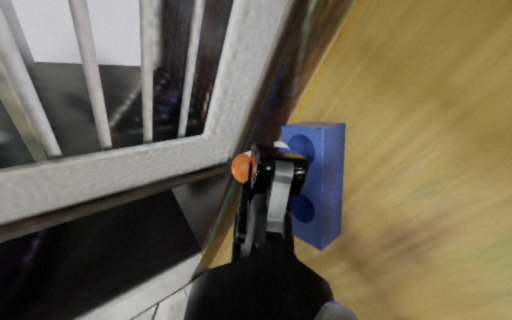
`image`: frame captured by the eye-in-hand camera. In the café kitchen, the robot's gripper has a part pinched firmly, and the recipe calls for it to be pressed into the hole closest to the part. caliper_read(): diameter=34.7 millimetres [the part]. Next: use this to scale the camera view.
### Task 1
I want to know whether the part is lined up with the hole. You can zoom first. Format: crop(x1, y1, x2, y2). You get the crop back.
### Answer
crop(200, 90, 330, 220)
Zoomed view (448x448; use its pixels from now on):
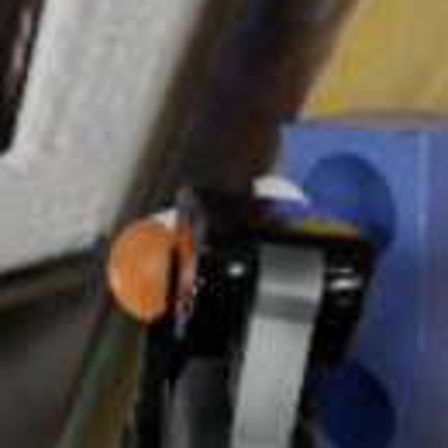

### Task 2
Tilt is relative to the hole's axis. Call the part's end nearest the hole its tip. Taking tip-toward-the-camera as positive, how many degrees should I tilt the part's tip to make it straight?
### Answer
-4 degrees

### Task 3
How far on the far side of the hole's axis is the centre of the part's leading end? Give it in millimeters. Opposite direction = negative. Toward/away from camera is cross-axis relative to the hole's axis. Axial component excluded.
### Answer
+4.1

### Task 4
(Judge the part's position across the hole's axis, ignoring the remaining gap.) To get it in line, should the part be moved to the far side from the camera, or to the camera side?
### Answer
To the camera side, 4.1 mm.
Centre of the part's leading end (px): [281, 230]
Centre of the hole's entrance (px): [346, 210]
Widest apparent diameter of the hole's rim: 117 px
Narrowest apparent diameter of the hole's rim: 91 px
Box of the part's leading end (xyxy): [245, 176, 321, 283]
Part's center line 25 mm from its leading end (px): [218, 250]
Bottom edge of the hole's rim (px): [364, 266]
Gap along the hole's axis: 27.7 mm
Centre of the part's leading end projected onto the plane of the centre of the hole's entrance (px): [337, 212]
